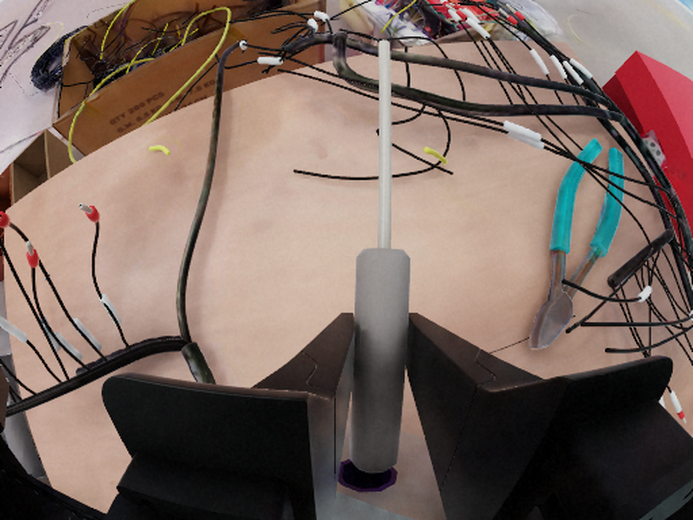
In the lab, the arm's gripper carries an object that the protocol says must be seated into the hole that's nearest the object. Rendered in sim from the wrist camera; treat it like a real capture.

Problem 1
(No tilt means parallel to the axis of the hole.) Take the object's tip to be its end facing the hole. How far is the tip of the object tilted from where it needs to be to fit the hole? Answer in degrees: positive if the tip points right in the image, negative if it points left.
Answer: +2°
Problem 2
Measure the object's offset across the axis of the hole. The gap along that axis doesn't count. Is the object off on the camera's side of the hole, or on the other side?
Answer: the other side
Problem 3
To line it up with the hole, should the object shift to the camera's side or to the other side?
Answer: the camera's side
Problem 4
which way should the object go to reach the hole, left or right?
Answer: left
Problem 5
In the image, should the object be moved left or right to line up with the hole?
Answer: Left
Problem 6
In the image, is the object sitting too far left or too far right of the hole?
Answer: Right
